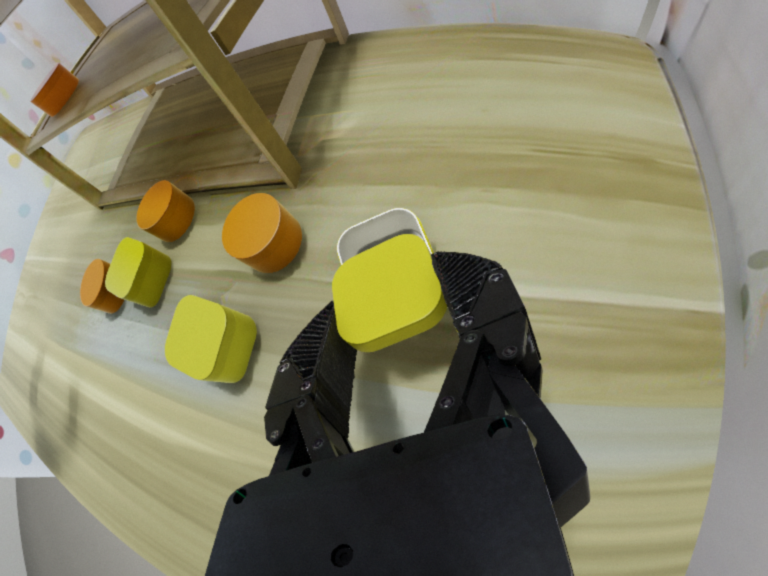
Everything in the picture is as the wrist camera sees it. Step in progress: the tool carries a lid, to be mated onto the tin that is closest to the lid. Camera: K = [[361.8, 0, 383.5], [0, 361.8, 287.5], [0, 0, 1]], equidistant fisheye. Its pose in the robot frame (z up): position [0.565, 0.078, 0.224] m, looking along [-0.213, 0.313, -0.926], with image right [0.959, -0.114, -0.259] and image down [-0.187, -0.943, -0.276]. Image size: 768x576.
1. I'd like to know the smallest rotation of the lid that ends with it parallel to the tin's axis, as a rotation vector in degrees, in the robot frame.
[17, 9, 0]

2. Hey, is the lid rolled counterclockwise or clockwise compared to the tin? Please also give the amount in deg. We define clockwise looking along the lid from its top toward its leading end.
Clockwise, 1.1°

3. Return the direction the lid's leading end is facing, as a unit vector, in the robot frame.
[0.15, -0.29, -0.95]

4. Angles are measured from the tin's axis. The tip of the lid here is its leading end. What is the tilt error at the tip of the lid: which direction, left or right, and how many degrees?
Right, 10.3°

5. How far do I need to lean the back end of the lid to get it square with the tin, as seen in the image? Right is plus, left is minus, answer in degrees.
10.3°

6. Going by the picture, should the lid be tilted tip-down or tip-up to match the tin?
tip-up

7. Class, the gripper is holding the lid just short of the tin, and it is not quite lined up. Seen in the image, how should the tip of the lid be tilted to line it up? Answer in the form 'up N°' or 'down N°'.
up 15.8°

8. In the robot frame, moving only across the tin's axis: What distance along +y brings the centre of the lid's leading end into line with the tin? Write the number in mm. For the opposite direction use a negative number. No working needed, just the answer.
30.9

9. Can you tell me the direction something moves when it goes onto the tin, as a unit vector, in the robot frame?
[0.00, 0.00, -1.00]

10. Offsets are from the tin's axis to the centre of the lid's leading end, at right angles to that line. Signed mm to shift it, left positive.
7.9 mm

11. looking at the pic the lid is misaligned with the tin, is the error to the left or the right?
to the right

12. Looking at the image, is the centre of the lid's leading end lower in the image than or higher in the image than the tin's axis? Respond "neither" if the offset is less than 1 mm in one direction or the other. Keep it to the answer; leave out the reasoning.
Lower

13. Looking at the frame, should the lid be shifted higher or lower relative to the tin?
Higher
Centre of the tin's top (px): x=383, y=253
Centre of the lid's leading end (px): x=390, y=296
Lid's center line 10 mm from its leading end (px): x=382, y=286
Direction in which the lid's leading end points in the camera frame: [0.42, 0.51, 0.75]
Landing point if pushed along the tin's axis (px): x=397, y=302
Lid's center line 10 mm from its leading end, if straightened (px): x=385, y=290
